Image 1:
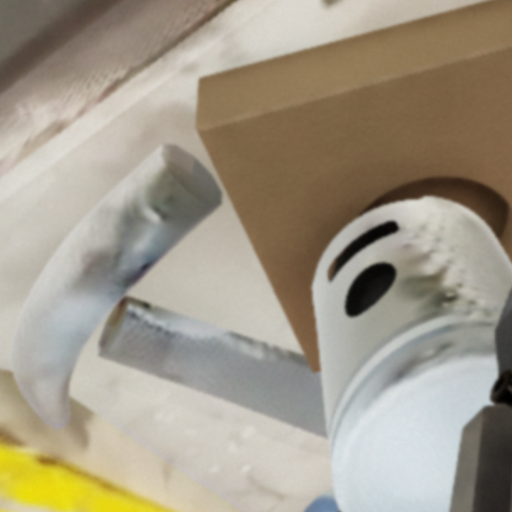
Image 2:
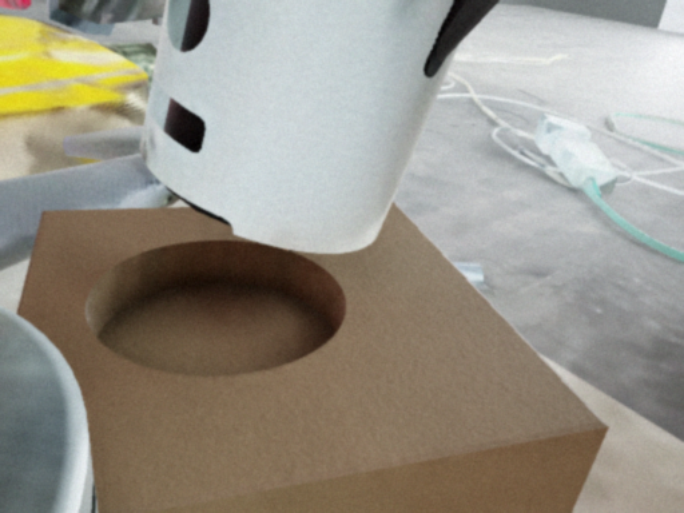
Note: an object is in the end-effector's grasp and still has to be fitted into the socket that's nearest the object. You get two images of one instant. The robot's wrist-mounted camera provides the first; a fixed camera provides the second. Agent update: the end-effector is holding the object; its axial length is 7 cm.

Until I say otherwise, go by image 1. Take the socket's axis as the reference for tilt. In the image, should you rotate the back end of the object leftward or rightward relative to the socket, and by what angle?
Leftward, 3°

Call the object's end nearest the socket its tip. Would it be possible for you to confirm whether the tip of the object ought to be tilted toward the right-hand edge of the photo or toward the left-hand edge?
It ought to be tilted toward the right-hand edge.

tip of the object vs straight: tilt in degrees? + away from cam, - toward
+11°

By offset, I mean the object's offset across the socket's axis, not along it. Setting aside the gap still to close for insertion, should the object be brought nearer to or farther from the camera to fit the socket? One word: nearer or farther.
farther

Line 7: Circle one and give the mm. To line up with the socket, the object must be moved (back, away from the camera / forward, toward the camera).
Back, away from the camera, 11 mm

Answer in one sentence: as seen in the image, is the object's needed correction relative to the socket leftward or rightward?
Its needed correction is rightward.

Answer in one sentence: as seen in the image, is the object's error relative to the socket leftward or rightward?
Its error is leftward.
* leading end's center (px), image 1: (411, 283)
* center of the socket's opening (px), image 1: (433, 249)
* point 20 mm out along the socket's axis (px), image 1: (447, 295)
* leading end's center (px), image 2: (265, 192)
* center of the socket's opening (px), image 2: (222, 296)
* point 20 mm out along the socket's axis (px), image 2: (223, 218)
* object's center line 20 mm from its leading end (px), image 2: (288, 110)
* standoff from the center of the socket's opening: 22 mm
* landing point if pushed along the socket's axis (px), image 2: (261, 273)
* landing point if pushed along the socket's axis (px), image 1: (398, 233)
